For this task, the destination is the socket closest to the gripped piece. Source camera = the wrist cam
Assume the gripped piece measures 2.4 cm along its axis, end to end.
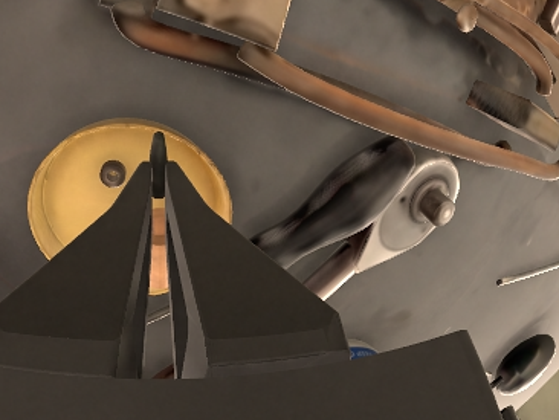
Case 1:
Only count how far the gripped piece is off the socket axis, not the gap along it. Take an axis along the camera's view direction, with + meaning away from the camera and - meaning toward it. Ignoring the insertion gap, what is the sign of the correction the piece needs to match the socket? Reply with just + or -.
+
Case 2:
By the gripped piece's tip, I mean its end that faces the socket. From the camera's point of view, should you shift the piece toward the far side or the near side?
The far side
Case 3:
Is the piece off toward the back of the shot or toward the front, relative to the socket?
Toward the front
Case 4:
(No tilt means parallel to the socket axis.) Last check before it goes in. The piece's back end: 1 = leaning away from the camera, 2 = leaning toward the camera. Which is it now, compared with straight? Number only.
2
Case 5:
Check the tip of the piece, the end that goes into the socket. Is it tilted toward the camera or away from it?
Away from it
